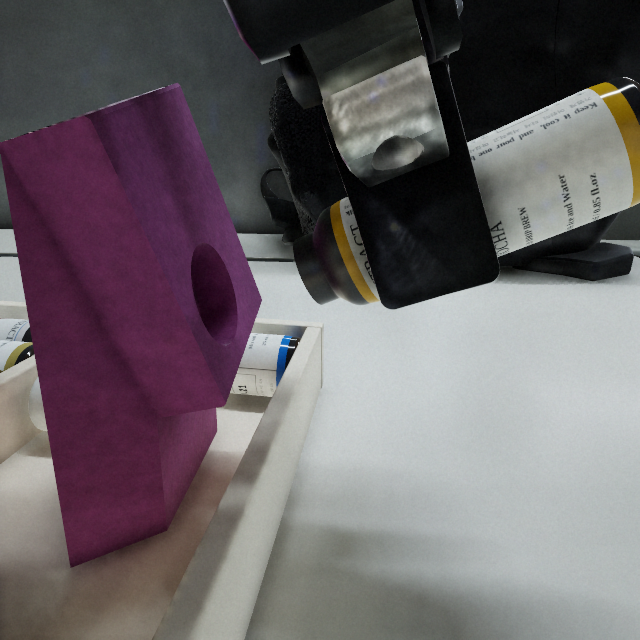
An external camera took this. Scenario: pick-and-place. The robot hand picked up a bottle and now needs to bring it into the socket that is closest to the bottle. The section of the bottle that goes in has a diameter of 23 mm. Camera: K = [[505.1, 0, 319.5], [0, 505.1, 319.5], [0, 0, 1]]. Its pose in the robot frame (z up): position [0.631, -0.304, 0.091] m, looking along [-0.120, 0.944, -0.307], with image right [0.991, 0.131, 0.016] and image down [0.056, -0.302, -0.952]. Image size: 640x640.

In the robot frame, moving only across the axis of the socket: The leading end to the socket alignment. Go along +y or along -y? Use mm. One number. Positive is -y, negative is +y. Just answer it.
0
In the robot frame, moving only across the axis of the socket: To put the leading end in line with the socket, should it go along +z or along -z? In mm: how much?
0 mm
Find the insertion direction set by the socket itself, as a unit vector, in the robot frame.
[-0.96, 0.00, -0.27]
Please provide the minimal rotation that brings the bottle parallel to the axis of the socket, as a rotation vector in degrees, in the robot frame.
[-1, 10, 4]
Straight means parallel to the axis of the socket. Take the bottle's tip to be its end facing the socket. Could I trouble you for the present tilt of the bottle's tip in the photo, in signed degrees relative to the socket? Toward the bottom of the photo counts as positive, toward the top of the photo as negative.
+9°
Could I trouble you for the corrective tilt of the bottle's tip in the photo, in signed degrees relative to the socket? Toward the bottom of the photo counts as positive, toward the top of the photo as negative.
-9°
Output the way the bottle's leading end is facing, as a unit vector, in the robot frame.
[-0.90, 0.07, -0.43]
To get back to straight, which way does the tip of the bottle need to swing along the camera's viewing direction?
Toward the camera
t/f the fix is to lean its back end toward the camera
false
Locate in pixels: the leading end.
(310, 271)
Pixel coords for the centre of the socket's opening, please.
(216, 294)
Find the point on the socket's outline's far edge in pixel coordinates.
(234, 290)
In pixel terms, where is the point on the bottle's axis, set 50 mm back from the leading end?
(534, 178)
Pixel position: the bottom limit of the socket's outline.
(228, 344)
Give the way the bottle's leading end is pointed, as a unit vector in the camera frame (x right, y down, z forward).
[-0.89, 0.34, 0.30]
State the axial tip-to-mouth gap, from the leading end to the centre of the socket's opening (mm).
23 mm
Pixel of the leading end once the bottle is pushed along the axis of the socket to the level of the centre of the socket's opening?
(216, 293)
